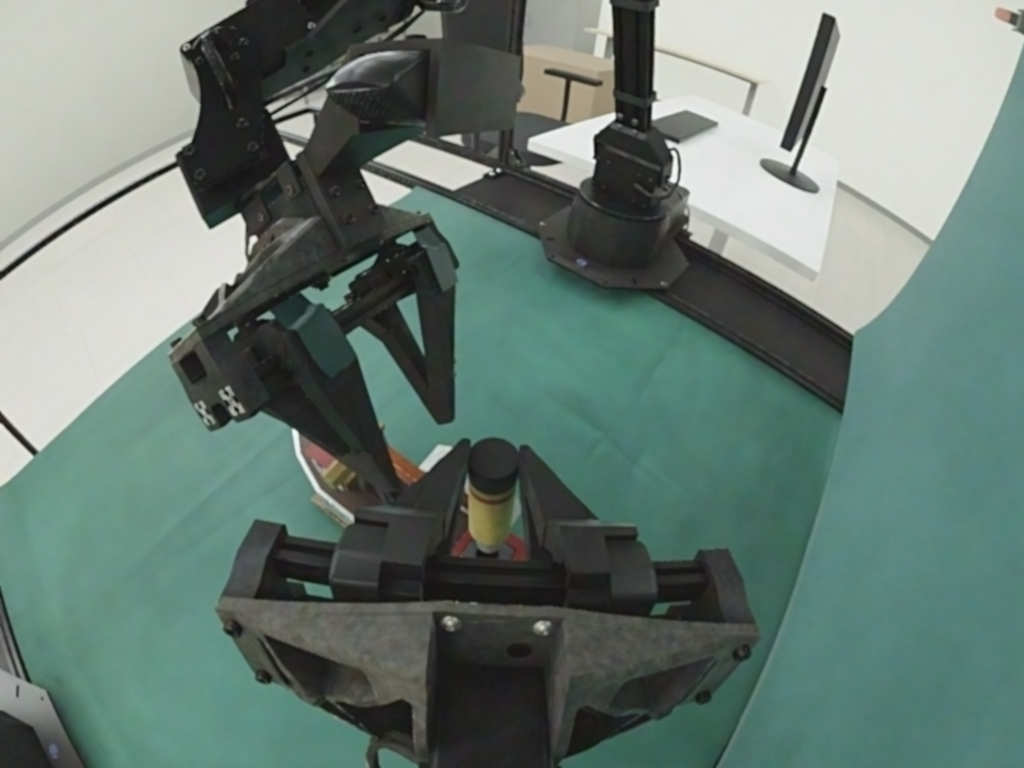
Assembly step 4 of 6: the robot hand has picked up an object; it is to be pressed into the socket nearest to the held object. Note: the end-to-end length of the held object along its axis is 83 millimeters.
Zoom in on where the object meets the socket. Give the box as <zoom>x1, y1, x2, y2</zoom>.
<zoom>450, 480, 560, 590</zoom>
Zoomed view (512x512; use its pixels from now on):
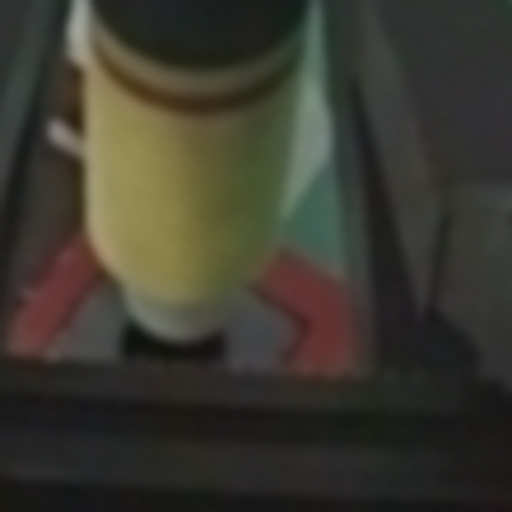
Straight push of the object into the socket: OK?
No. Swing the object's tail end 6° nearer to the camera, pivoting on its bottom. Move the object 2.2 mm further from the camera. Then guide it straight in.
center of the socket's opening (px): (173,350)
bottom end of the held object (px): (182,298)
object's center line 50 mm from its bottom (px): (193,84)
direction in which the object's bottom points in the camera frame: [-0.06, 0.72, 0.69]
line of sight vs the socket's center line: 19°
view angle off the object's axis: 26°
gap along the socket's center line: 27.0 mm
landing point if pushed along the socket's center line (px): (175,365)
